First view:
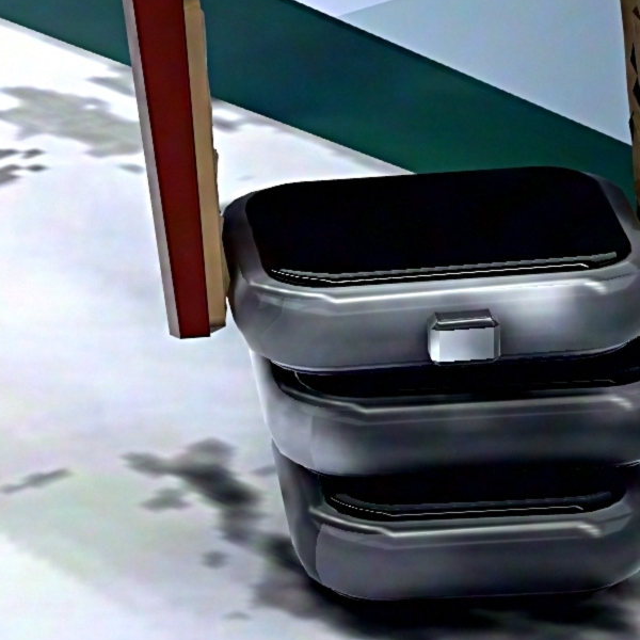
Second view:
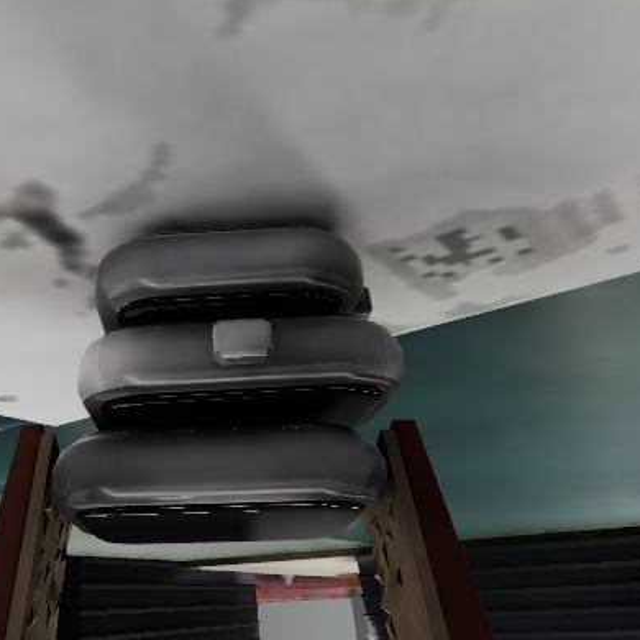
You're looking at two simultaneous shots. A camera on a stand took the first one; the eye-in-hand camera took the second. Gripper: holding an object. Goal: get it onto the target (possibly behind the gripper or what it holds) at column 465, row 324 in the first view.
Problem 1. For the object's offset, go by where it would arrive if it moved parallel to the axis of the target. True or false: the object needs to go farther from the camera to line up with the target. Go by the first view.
True
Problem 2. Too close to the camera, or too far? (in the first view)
Too close.
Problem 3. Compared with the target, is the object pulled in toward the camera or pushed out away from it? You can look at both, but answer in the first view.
Pulled in
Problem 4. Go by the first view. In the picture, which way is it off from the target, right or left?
left
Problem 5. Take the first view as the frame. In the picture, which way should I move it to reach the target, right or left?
right
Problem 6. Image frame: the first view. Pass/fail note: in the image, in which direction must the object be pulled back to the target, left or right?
Right
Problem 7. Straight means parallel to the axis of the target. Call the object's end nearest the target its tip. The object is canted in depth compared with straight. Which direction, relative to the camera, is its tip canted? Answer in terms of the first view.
Toward the camera
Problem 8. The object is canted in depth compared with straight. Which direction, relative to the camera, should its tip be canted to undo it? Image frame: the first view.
Away from the camera
